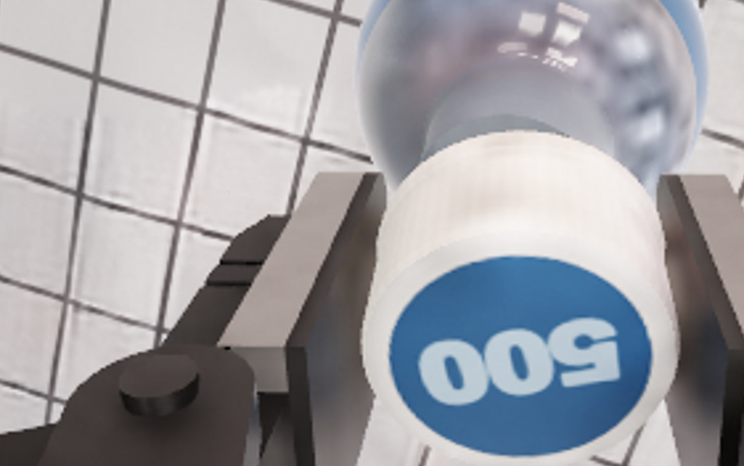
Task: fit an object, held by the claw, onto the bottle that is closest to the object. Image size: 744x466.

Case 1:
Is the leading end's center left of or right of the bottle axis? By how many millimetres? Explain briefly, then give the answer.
Leading end at (520, 254), bottle at (506, 205)
Gap along the axis ≈ 18.4 mm
Pushed straight on, it lands at (530, 185)
Its miss has a component of 20.6 px right
Scale that way ≈ 7.8 px/mm
Offset = 20.6 / 7.8 = 2.6 mm
=> 2.6 mm right

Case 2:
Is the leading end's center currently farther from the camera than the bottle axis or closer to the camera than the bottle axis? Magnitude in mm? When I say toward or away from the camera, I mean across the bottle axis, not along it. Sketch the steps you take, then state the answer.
Leading end at (520, 254), bottle at (506, 205)
Gap along the axis ≈ 18.4 mm
Pushed straight on, it lands at (530, 185)
Its miss has a component of 24.0 px closer to the camera
Scale that way ≈ 7.06 px/mm
Offset = 24.0 / 7.06 = 3.4 mm
=> 3.4 mm closer

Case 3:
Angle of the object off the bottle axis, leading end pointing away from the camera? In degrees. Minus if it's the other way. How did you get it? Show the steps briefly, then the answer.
If it were straight, the object would be seen about 29° from end-on
It's seen about 36° from end-on
Its rear end leans 36 - 29 = 7° farther from the camera, so its leading end points closer to the camera
=> -7

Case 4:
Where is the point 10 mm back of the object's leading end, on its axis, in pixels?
(520, 313)

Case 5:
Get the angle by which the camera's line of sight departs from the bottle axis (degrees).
26

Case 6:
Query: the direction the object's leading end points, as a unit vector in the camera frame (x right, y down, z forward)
[0.01, -0.47, 0.88]

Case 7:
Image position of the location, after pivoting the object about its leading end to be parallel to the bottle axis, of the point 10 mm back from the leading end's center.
(513, 303)

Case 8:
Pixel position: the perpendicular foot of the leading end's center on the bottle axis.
(492, 277)
